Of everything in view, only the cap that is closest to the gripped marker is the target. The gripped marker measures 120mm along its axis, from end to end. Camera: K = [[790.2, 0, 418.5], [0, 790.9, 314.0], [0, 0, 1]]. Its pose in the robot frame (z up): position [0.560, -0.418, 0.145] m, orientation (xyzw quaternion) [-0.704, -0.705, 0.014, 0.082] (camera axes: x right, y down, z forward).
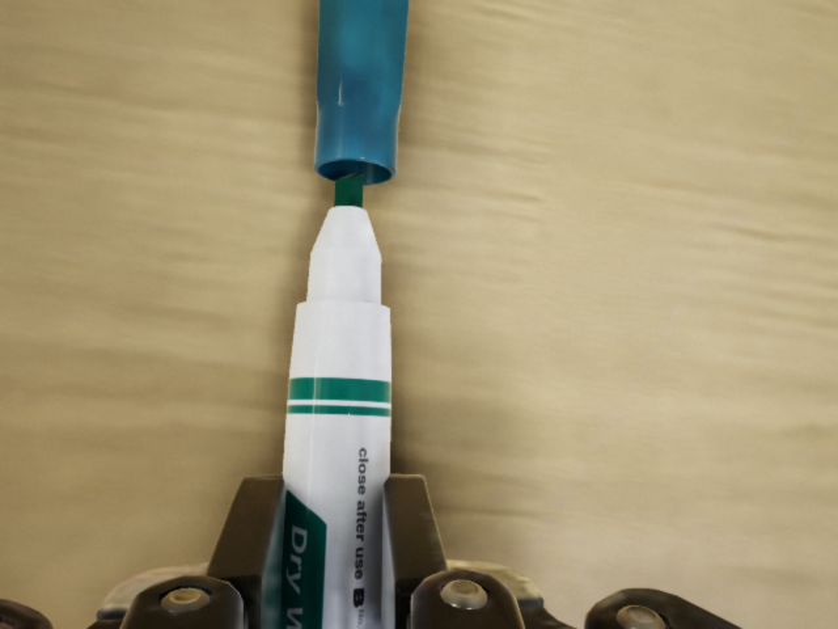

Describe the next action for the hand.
It's lined up and straight, so push it straight in.
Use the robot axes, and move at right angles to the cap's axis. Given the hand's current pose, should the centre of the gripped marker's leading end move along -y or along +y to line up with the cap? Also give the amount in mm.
0 mm
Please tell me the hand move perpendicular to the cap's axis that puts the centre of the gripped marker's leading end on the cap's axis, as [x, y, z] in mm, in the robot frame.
[0.0, 0.4, -1.8]
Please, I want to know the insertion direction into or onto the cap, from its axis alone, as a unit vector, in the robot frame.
[-1.00, 0.05, -0.01]
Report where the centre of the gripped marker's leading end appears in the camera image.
(352, 170)
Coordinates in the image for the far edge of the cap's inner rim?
(354, 184)
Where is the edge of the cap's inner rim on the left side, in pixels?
(318, 170)
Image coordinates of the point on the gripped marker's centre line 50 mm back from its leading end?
(340, 460)
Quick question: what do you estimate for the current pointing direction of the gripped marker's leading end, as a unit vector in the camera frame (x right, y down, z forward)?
[0.03, -0.99, 0.15]
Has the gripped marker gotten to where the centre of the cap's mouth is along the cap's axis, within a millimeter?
Yes
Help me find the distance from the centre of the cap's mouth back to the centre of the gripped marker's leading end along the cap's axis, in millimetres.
0 mm
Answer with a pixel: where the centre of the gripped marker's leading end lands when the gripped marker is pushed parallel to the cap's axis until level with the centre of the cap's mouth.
(352, 169)
